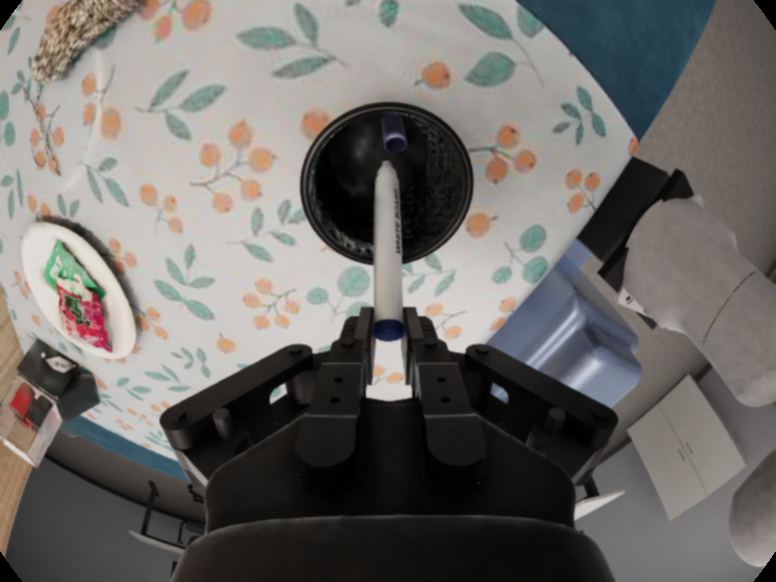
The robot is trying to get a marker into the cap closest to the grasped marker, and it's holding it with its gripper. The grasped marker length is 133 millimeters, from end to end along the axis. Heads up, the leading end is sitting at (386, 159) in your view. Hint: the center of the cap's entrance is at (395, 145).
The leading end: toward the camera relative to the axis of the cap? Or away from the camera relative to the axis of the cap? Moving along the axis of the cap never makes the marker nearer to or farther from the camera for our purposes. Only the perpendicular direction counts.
Away
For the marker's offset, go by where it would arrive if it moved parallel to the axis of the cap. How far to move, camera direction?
9.0 mm toward the camera.
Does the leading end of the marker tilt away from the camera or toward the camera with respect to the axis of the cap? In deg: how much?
Away, 9°
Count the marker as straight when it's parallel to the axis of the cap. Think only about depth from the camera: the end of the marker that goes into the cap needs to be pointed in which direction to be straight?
Toward the camera
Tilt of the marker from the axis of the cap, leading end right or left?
Right
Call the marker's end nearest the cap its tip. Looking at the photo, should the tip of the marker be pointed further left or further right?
It should be pointed further left.
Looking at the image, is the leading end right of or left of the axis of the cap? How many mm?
Left, 7.7 mm
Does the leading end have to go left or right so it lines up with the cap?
Right
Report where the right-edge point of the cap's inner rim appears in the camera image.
(405, 144)
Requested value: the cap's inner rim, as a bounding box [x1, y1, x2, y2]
[386, 138, 405, 152]
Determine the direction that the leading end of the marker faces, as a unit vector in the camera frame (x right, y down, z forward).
[-0.01, -0.86, 0.52]
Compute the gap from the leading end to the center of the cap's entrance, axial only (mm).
3.6 mm
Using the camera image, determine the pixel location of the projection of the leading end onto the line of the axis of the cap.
(396, 148)
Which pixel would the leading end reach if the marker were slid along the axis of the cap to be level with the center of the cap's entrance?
(386, 155)
